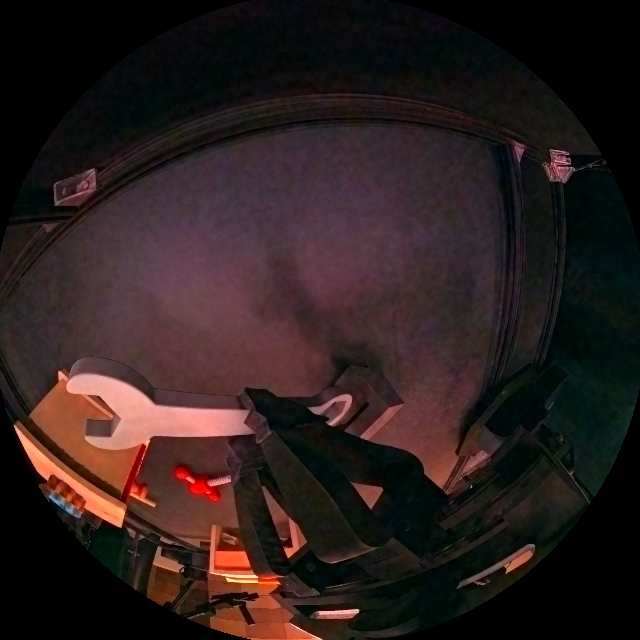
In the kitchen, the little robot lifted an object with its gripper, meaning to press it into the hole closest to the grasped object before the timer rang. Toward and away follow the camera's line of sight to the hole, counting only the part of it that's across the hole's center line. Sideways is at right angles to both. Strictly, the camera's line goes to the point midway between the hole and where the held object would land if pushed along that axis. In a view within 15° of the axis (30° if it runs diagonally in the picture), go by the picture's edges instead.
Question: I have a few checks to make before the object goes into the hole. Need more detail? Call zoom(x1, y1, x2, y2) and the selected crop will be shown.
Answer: zoom(120, 230, 400, 510)
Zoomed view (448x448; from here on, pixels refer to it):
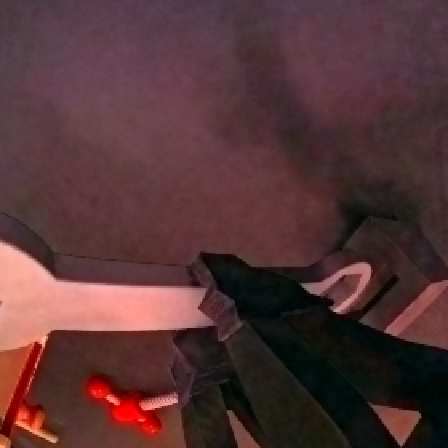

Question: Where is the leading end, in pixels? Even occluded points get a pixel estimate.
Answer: (356, 284)

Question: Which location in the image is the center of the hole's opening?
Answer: (366, 298)

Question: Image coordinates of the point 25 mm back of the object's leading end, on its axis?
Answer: (321, 288)

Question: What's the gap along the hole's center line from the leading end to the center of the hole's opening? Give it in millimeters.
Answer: 7.3 mm

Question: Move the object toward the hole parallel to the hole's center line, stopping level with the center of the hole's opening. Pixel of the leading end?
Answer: (364, 283)

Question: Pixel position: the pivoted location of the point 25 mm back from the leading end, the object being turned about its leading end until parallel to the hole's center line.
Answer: (324, 288)

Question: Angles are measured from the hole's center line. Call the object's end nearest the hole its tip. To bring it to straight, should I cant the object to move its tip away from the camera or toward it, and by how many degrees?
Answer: Tip away from the camera, 3°

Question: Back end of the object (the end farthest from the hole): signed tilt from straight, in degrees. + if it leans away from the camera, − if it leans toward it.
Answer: 3°

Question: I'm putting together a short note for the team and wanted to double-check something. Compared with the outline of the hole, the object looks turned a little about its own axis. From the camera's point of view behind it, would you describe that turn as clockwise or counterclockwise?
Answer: Counterclockwise

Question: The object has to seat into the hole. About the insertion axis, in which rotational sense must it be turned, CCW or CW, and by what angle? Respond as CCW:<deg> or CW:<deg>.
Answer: CW:4

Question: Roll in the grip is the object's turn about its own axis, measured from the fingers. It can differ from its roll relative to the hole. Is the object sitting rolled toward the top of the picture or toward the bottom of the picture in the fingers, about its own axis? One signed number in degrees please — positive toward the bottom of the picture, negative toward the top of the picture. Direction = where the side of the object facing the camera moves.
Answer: -3

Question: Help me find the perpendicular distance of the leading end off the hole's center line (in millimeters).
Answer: 7.6
